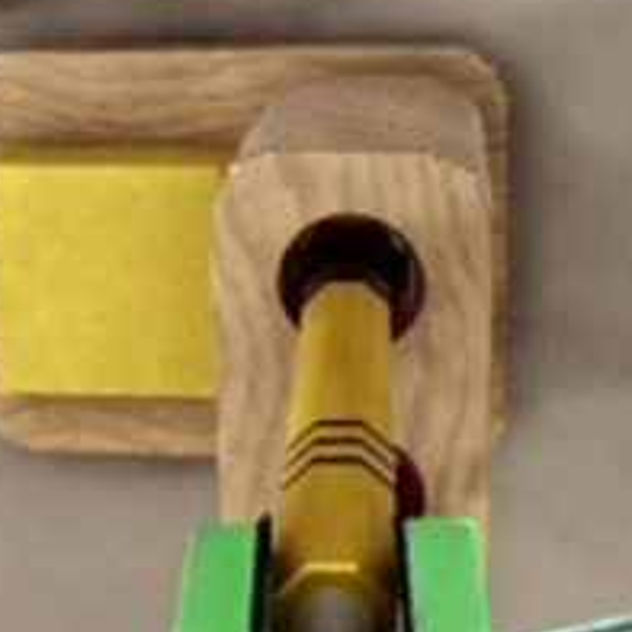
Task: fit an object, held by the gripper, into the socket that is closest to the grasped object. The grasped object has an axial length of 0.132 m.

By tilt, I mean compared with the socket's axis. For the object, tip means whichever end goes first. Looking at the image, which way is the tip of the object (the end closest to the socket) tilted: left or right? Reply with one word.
left
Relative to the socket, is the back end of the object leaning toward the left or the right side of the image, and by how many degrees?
Toward the right side, 4 degrees
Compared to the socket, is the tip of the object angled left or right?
Left.
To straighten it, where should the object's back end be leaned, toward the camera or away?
It should be leaned toward the camera.
